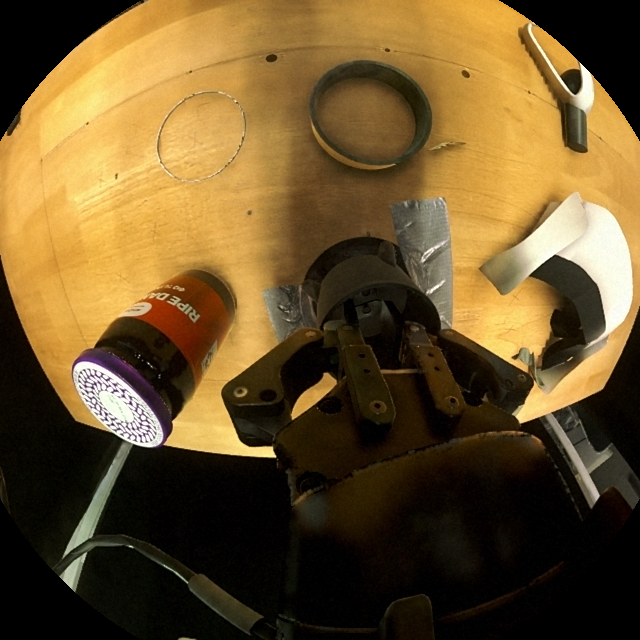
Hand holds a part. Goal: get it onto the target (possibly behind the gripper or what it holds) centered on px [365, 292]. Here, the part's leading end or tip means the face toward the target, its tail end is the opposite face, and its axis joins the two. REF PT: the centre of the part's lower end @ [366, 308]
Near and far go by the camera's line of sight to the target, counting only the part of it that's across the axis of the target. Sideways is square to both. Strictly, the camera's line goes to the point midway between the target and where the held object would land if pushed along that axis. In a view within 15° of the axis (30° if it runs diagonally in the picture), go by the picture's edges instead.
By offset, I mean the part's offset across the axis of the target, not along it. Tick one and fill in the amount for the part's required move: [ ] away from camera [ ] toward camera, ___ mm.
Away from camera, 3.2 mm

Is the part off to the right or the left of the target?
It's off to the left.

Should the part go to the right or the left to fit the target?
It should go to the right.
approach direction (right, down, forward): [0.00, -0.46, 0.89]
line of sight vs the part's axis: 28°
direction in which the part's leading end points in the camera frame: [0.01, -0.48, 0.88]
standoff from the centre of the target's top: 33.5 mm
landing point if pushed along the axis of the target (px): [359, 291]
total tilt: 1°
